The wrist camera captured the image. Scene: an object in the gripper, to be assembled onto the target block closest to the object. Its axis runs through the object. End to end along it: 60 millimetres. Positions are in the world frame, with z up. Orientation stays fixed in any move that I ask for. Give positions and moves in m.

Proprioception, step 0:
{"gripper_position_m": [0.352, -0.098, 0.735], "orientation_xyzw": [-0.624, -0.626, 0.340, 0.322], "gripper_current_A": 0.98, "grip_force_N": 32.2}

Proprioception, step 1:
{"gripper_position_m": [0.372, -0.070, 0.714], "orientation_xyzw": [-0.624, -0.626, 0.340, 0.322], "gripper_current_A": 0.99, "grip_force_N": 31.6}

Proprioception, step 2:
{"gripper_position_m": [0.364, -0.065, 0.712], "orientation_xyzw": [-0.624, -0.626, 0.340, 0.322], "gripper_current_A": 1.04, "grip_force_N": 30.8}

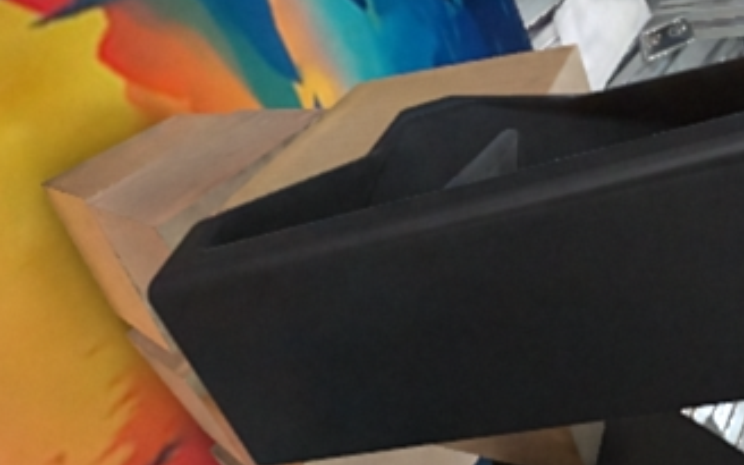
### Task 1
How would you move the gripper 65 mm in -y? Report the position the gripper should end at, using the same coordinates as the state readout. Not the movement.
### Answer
[0.364, -0.130, 0.712]

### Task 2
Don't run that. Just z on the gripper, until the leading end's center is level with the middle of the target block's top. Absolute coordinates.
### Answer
[0.364, -0.065, 0.690]

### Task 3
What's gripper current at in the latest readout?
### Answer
1.04 A

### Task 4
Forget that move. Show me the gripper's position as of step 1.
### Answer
[0.372, -0.070, 0.714]
